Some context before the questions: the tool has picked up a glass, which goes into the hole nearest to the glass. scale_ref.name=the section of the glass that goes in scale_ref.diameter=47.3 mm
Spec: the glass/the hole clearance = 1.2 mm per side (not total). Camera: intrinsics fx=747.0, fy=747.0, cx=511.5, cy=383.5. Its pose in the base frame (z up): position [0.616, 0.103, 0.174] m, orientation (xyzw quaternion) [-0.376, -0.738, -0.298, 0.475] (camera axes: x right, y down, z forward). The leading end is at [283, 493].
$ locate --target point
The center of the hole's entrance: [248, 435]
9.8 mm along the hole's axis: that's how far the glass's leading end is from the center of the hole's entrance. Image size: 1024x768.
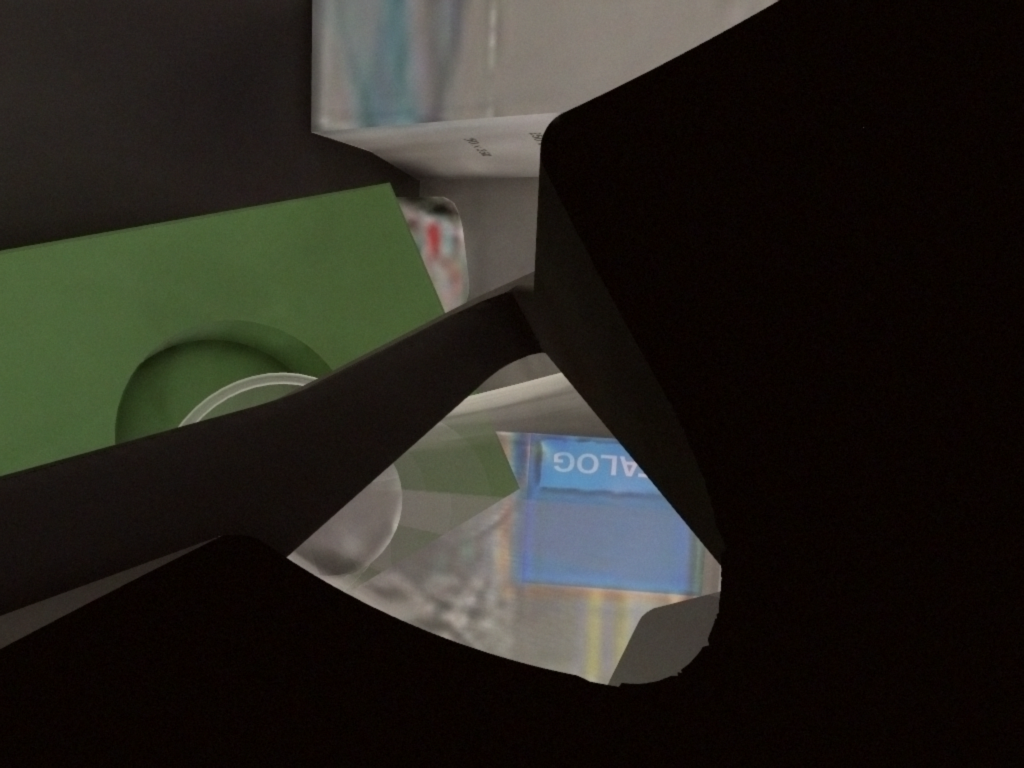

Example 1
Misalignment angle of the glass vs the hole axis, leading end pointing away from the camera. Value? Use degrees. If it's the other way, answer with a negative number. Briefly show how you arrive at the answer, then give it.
Leading end at [283, 493]
50 mm back along its center line: [399, 515]
If it were straight, that would be at [417, 452]
The difference has a component of 36.9 px nearer to the camera
At about 6.05 px/mm, that's 36.9 / 6.05 = 6.1 mm
Its tail end leans asin(6.1 / 50) = 7° that way, so its leading end points further from the camera
Answer: 7
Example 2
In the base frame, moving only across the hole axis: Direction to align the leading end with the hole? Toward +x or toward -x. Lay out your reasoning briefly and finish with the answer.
Move toward the bottom of the picture ≈ -13.6 mm, along [0.66, 0.62, 0.41]
Move further from the camera ≈ 1.9 mm, along [-0.75, 0.55, 0.37]
x: -13.6 × 0.66 + 1.9 × -0.75 = -10.4 mm
Answer: -x
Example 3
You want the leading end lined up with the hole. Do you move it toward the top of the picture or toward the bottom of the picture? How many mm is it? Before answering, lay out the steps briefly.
Leading end at [283, 493], hole at [248, 435]
Gap along the axis ≈ 9.8 mm
Pushed straight in, it lands at [265, 499]
Its miss has a component of 65.6 px toward the bottom of the picture
Scale that way ≈ 4.84 px/mm
Offset = 65.6 / 4.84 = 13.6 mm
Answer: Up, 13.6 mm
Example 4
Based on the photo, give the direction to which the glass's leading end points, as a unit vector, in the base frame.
[-0.19, 0.52, -0.83]
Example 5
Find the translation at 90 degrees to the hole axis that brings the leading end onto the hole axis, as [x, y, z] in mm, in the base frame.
[-10.4, -7.4, -4.9]
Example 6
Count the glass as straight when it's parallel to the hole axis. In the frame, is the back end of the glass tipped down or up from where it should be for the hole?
down
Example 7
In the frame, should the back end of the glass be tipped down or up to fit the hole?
up
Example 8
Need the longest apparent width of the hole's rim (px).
245 px
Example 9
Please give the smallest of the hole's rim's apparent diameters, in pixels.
235 px
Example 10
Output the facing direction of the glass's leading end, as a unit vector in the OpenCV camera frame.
[-0.58, 0.06, 0.81]
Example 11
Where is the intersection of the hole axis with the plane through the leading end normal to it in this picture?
[265, 426]
